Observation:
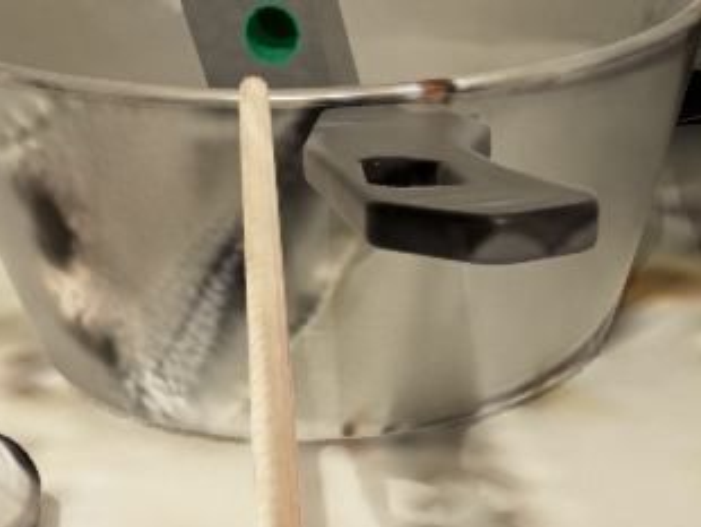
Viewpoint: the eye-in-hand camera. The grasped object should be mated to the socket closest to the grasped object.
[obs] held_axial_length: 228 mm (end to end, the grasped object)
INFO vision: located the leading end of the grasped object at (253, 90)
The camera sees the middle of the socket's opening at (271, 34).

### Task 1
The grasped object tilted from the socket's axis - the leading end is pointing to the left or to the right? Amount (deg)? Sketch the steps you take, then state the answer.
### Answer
Leading end at (253, 90)
50 mm back along its center line: (259, 212)
If it were straight, that would be at (212, 188)
The difference has a component of 45.7 px to the right
At about 6.73 px/mm, that's 45.7 / 6.73 = 6.8 mm
Its rear end leans asin(6.8 / 50) = 8° that way, so its leading end points to the left
=> 8° left
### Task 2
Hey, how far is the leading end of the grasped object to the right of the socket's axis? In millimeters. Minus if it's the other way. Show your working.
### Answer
Leading end at (253, 90), socket at (271, 34)
Gap along the axis ≈ 58.2 mm
Pushed straight in, it lands at (287, 8)
Its miss has a component of 16.9 px to the right
Scale that way ≈ 4.8 px/mm
Offset = 16.9 / 4.8 = 3.5 mm
=> 3.5
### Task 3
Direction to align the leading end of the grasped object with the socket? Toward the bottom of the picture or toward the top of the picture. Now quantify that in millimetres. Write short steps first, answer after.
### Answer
Leading end at (253, 90), socket at (271, 34)
Gap along the axis ≈ 58.2 mm
Pushed straight in, it lands at (287, 8)
Its miss has a component of 25.5 px toward the top of the picture
Scale that way ≈ 5.12 px/mm
Offset = 25.5 / 5.12 = 5.0 mm
=> 5.0 mm down
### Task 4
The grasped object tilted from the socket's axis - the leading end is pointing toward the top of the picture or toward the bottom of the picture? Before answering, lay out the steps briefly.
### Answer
Leading end at (253, 90)
50 mm back along its center line: (259, 212)
If it were straight, that would be at (212, 188)
The difference has a component of 24.8 px toward the bottom of the picture
At about 6.69 px/mm, that's 24.8 / 6.69 = 3.7 mm
Its rear end leans asin(3.7 / 50) = 4° that way, so its leading end points toward the top of the picture
=> up
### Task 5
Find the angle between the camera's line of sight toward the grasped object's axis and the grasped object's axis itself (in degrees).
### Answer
20
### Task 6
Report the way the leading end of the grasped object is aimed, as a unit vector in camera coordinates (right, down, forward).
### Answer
[-0.06, -0.65, 0.75]
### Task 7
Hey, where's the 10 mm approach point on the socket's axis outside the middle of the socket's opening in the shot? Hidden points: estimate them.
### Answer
(266, 46)
